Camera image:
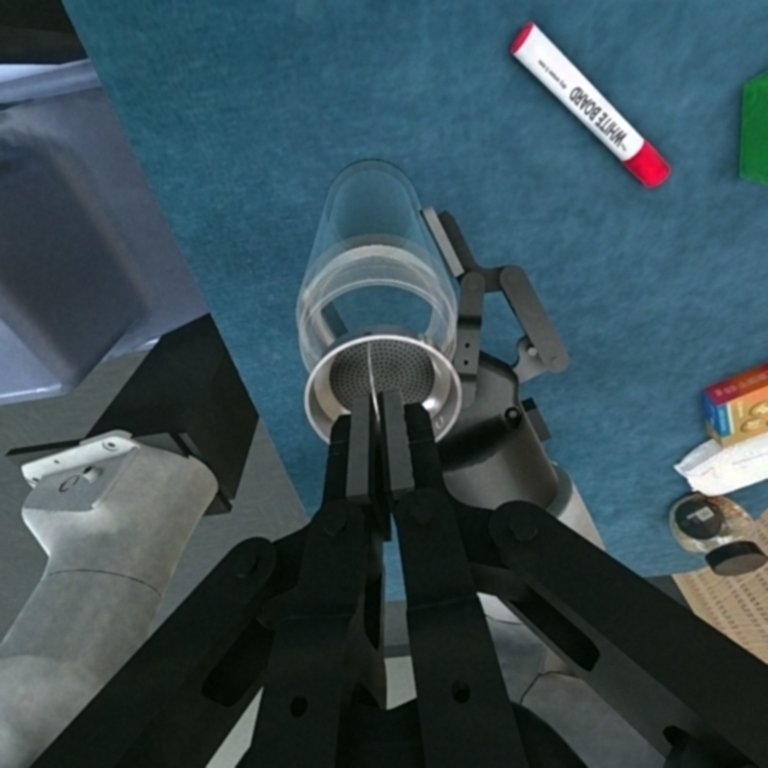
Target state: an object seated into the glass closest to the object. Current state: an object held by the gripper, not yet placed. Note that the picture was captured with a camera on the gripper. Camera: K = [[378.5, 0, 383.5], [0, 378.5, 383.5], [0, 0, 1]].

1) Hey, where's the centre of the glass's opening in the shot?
[378, 350]
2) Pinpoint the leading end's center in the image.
[382, 379]
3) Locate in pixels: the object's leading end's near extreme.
[379, 326]
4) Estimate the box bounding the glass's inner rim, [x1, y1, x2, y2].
[307, 285, 448, 401]
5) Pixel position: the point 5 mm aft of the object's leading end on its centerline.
[382, 387]
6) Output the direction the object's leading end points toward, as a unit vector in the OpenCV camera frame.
[-0.04, -0.58, 0.82]
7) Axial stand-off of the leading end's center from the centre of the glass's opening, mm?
18.7 mm
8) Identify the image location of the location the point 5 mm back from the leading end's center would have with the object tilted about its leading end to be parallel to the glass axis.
[382, 388]
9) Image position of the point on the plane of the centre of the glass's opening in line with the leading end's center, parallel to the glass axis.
[380, 349]
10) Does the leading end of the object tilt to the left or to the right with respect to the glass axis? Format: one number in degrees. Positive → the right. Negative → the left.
0.0
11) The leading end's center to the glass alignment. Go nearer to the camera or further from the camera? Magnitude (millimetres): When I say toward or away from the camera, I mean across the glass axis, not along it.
further, 0.6 mm
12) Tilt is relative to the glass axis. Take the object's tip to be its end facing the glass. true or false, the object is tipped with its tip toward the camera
false
